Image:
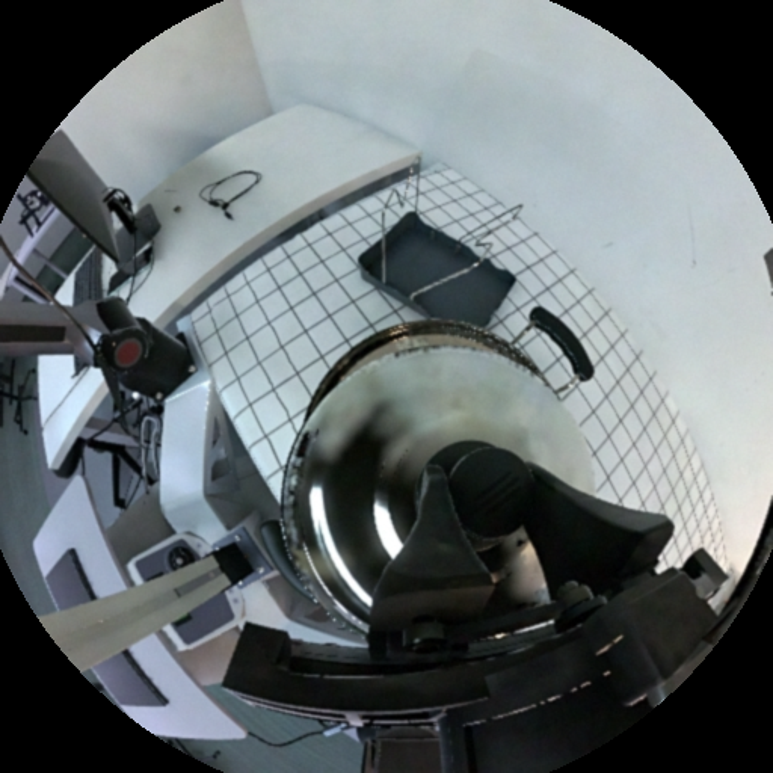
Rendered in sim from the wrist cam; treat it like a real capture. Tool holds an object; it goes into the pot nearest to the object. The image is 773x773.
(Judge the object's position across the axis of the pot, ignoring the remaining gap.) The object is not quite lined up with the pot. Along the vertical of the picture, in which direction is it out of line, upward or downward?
Downward
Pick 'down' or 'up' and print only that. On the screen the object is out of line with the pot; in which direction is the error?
down
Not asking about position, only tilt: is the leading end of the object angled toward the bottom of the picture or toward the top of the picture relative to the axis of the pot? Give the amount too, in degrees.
Down, 8°
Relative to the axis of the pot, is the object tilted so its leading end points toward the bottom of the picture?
Yes
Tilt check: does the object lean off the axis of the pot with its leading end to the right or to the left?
Left
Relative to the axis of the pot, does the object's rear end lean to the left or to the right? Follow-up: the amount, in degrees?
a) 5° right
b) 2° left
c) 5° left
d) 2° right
d
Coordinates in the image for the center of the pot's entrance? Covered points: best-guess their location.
(443, 452)
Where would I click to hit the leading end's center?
(451, 499)
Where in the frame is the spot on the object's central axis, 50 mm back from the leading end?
(475, 496)
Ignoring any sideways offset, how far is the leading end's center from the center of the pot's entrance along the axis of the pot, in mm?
Can't tell exactly from nearly end-on: about 32 to 55 mm. A side view would help.
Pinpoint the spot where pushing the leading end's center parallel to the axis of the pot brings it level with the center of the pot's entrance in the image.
(440, 492)
